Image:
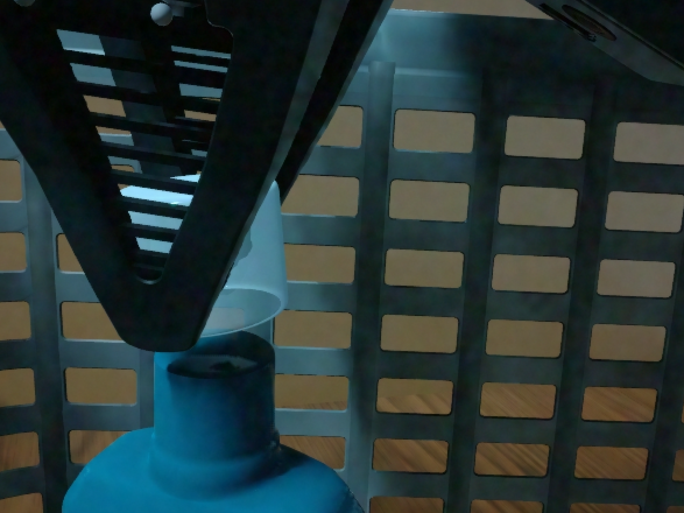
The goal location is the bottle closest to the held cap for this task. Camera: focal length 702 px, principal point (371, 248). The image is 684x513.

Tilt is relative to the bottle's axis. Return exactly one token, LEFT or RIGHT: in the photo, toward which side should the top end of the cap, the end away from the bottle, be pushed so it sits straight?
RIGHT

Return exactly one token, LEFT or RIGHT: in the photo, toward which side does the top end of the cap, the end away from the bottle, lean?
LEFT

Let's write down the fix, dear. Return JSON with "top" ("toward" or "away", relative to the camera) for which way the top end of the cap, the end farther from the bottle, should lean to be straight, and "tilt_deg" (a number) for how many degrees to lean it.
{"top": "toward", "tilt_deg": 2}

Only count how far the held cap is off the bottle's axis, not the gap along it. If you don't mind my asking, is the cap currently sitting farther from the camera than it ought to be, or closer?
closer

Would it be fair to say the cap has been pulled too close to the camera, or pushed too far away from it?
pulled

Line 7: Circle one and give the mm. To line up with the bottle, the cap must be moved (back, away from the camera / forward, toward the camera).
Back, away from the camera, 1.7 mm

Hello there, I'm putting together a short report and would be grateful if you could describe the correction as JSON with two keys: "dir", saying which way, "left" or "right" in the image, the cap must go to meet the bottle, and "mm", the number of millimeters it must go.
{"dir": "right", "mm": 0.9}

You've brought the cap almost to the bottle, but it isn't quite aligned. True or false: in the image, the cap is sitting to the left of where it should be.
True
